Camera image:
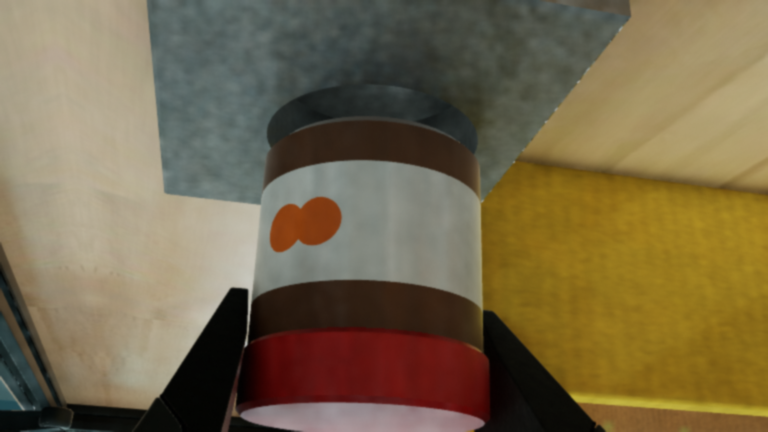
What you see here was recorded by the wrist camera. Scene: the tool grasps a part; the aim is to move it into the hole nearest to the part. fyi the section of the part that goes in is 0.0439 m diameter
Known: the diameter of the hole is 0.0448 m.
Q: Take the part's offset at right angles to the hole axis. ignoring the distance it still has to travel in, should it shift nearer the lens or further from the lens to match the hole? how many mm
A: further from the lens, 2.9 mm

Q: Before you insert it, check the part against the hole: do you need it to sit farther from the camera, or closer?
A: Farther

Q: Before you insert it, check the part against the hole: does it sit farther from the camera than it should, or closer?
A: Closer

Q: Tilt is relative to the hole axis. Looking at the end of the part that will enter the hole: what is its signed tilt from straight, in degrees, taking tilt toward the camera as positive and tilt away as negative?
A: 2°
